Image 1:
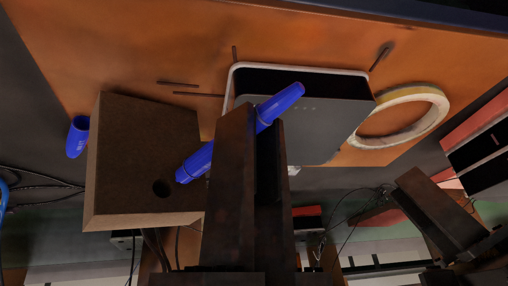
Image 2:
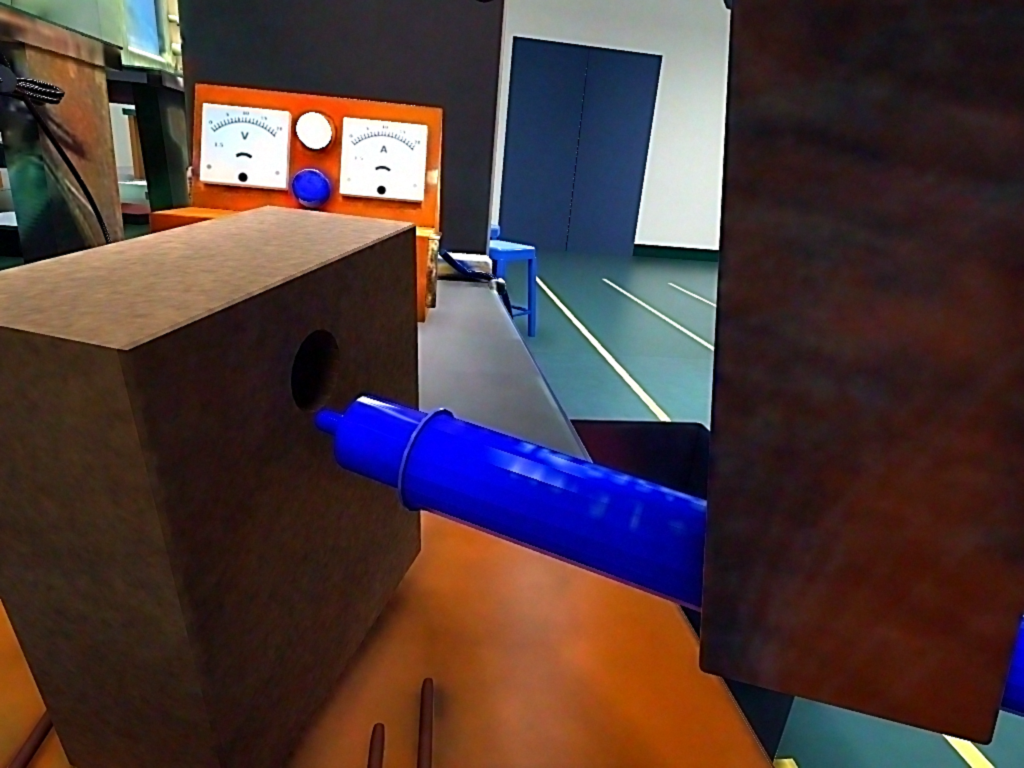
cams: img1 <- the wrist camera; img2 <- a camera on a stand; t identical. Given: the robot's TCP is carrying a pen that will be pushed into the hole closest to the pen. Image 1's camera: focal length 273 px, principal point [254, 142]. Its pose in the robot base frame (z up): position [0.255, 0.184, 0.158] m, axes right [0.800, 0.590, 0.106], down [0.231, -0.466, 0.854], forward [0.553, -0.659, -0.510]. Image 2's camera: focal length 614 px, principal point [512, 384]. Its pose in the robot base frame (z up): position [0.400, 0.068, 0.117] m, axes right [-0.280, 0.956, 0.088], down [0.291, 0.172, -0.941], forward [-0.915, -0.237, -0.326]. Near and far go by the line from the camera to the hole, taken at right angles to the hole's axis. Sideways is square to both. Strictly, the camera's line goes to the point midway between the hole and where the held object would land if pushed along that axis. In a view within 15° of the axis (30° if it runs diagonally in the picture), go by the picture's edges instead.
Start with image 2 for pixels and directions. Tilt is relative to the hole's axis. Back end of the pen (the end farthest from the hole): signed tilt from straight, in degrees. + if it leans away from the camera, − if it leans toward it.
-6°

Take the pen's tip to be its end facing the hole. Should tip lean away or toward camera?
toward

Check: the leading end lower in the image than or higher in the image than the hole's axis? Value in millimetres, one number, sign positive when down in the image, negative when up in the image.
7.3

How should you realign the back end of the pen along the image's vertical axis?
Tilt it up

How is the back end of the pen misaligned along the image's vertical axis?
Tilted down

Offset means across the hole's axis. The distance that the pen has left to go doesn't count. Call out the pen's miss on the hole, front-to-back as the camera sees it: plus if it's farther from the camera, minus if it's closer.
-4.9 mm

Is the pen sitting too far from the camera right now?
No
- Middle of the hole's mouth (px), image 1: [163, 187]
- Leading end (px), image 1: [176, 180]
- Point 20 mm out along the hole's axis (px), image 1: [174, 176]
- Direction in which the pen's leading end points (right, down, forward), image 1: [-0.69, 0.47, 0.55]
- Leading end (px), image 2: [317, 417]
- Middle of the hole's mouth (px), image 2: [316, 371]
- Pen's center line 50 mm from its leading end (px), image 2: [627, 524]
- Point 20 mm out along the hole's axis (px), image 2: [427, 392]
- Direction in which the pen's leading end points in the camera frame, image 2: [-0.90, -0.25, 0.34]
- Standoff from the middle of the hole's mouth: 4.8 mm
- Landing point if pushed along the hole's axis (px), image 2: [290, 412]
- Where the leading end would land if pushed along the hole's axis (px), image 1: [173, 183]

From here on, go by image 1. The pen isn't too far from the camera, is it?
Yes, it is.

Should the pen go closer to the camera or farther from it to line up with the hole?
Closer
